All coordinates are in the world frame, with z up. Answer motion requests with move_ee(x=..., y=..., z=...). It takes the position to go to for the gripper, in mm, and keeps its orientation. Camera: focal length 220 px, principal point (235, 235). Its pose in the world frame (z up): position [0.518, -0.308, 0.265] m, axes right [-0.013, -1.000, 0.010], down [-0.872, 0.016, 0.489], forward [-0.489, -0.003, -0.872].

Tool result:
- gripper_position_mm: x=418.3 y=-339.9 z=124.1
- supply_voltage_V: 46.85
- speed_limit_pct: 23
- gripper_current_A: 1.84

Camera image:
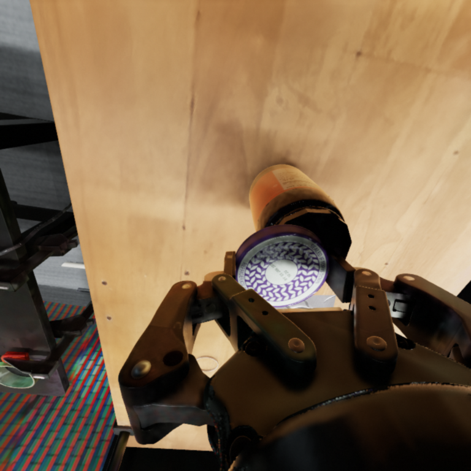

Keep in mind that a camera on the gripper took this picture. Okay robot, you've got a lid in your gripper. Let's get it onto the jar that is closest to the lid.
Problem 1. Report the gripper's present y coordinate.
-339.9

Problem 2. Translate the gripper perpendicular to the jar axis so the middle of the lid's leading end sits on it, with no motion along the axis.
move_ee(x=427.0, y=-363.1, z=124.1)
